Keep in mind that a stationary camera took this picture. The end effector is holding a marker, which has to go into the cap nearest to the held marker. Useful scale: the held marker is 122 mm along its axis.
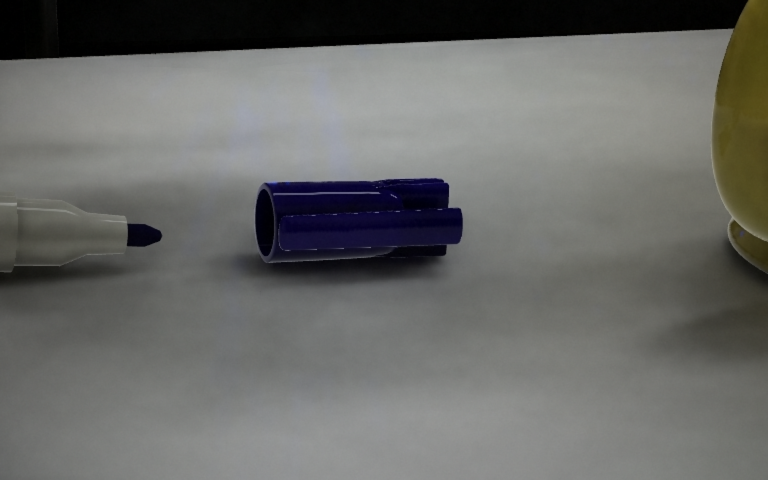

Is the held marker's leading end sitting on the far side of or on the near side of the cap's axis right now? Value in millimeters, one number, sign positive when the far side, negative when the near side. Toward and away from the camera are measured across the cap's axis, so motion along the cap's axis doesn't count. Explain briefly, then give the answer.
Leading end at [162, 235], cap at [264, 222]
Gap along the axis ≈ 20.2 mm
Pushed straight in, it lands at [263, 232]
Its miss has a component of 1.2 px to the far side
Scale that way ≈ 1.42 px/mm
Offset = 1.2 / 1.42 = 0.8 mm
So: 0.8
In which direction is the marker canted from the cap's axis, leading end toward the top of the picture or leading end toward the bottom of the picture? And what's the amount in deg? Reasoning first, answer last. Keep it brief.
Leading end at [162, 235]
30 mm back along its center line: [3, 231]
If it were straight, that would be at [3, 241]
The difference has a component of 10.2 px toward the top of the picture
At about 5.39 px/mm, that's 10.2 / 5.39 = 1.9 mm
Its rear end leans asin(1.9 / 30) = 4° that way, so its leading end points toward the bottom of the picture
So: 4 degrees down
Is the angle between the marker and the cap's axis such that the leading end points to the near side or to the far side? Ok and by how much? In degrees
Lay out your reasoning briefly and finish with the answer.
Leading end at [162, 235]
30 mm back along its center line: [3, 231]
If it were straight, that would be at [3, 241]
The difference has a component of 0.2 px to the near side
At about 0.7 px/mm, that's 0.2 / 0.7 = 0.3 mm
Its rear end leans asin(0.3 / 30) = 1° that way, so its leading end points to the far side
So: 1 degree to the far side
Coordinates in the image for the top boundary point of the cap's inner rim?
[263, 188]
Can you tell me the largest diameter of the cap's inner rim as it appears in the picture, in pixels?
67
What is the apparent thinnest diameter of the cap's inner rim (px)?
19
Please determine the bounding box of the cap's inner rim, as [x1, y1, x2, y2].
[255, 188, 274, 256]
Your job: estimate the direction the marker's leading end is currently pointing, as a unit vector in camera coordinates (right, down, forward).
[0.93, 0.03, 0.35]
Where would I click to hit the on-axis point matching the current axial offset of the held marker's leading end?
[163, 226]
